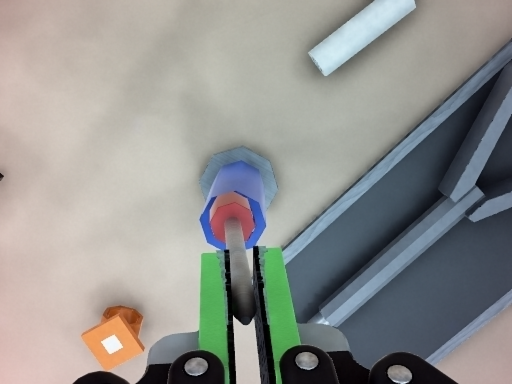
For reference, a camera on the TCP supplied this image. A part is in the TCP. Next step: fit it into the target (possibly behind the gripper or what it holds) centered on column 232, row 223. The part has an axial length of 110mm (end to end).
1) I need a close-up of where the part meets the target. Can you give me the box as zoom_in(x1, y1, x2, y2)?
zoom_in(160, 130, 300, 270)
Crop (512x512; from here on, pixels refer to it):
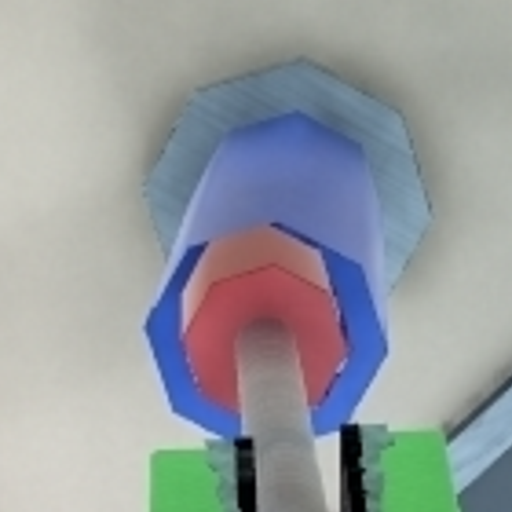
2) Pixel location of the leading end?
(259, 298)
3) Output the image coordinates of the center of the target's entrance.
(266, 340)
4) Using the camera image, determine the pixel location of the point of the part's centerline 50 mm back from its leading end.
(276, 426)
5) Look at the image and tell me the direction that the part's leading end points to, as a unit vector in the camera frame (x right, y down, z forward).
[-0.08, -0.22, 0.97]
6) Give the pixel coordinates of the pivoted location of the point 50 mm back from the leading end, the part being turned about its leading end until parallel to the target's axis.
(234, 435)
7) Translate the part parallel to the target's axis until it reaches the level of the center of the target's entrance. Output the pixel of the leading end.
(263, 277)
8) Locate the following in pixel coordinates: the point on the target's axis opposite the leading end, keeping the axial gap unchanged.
(262, 363)
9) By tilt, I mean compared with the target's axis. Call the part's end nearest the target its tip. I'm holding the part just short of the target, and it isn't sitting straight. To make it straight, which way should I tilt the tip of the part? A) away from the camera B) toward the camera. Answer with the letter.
B
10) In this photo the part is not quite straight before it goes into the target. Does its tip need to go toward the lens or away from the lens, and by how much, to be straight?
Toward the lens, 2°
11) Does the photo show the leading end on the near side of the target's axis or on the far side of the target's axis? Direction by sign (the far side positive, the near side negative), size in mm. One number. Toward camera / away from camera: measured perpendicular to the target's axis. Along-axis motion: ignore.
-8
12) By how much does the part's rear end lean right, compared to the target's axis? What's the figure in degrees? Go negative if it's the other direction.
5
